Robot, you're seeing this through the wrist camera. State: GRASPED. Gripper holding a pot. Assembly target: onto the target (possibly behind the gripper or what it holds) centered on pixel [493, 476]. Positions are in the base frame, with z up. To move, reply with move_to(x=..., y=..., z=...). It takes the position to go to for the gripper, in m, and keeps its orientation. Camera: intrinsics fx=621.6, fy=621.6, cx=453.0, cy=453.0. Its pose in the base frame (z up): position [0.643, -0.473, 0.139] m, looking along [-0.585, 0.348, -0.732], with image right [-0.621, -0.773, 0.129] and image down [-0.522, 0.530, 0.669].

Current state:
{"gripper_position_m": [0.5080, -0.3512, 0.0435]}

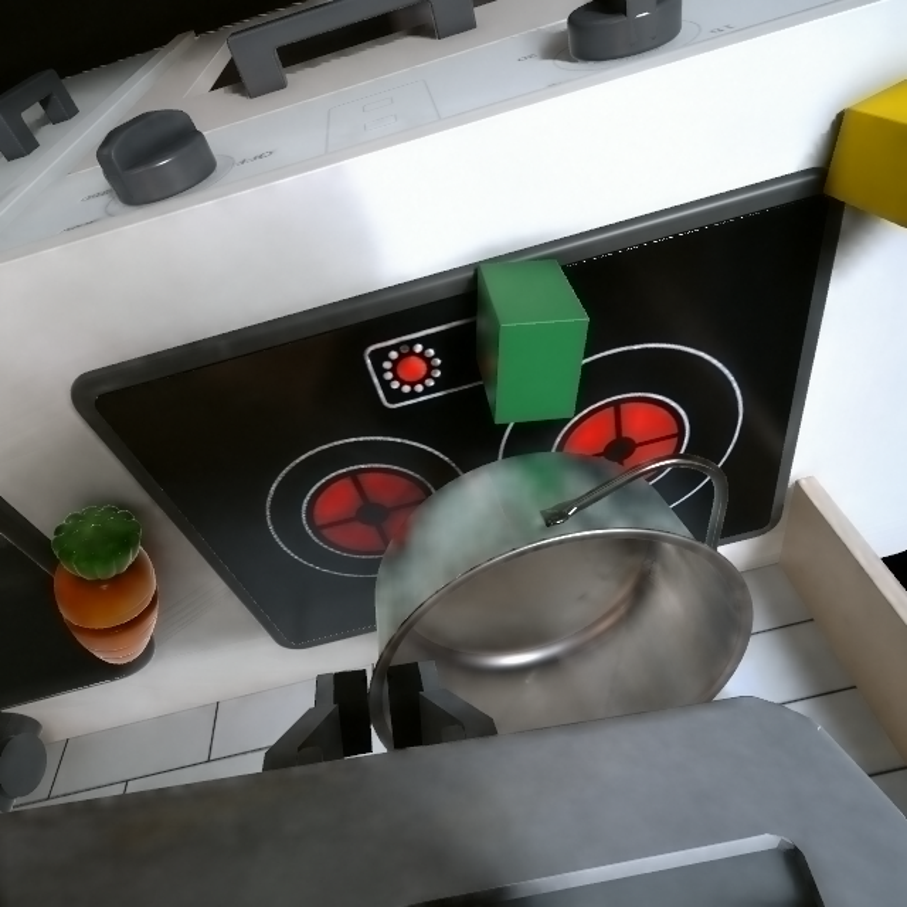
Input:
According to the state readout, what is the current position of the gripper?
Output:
[0.5080, -0.3512, 0.0435]
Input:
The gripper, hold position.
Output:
move_to(x=0.5080, y=-0.3512, z=0.0435)
